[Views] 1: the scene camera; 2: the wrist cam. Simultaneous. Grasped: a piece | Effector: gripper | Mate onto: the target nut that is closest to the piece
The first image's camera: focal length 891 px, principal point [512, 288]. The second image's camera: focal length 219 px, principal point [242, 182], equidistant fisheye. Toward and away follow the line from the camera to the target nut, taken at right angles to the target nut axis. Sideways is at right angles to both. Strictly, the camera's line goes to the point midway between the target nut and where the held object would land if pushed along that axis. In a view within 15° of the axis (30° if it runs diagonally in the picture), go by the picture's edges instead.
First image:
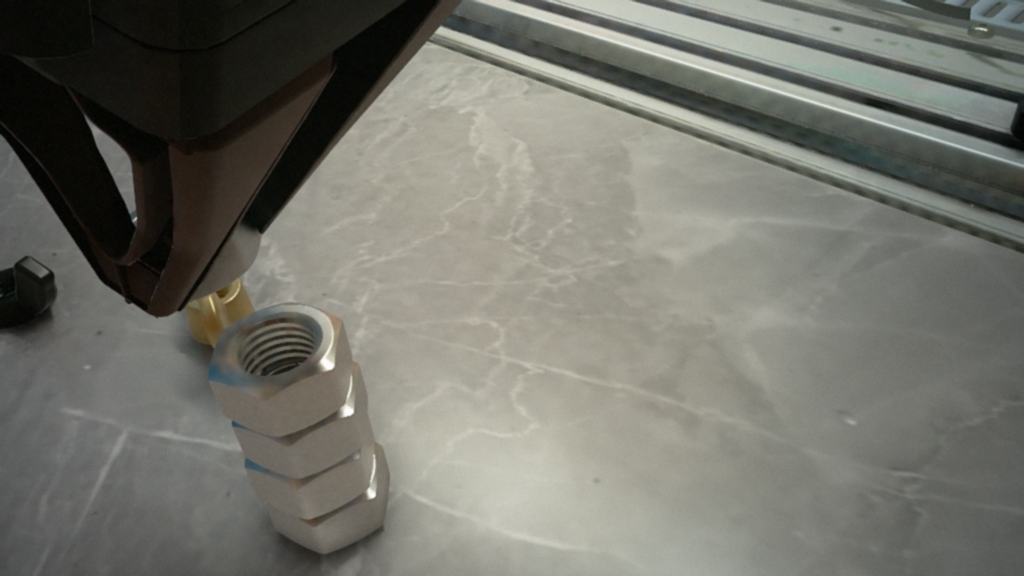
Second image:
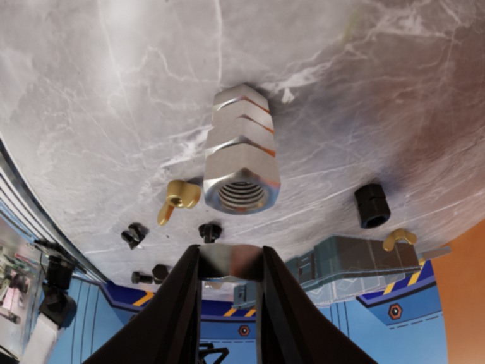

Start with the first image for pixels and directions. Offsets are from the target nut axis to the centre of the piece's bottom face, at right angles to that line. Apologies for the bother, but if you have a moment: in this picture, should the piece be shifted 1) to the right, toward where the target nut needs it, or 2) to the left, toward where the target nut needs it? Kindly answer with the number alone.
1
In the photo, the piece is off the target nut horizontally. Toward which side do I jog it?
The right side
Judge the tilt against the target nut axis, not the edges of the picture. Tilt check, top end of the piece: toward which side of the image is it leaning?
Left
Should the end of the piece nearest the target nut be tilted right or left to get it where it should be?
left
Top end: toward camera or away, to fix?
toward
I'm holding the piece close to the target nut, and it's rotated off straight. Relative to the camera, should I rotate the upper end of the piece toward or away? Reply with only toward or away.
toward
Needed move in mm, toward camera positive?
15 mm
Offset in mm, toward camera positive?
-15 mm
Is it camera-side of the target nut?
No.
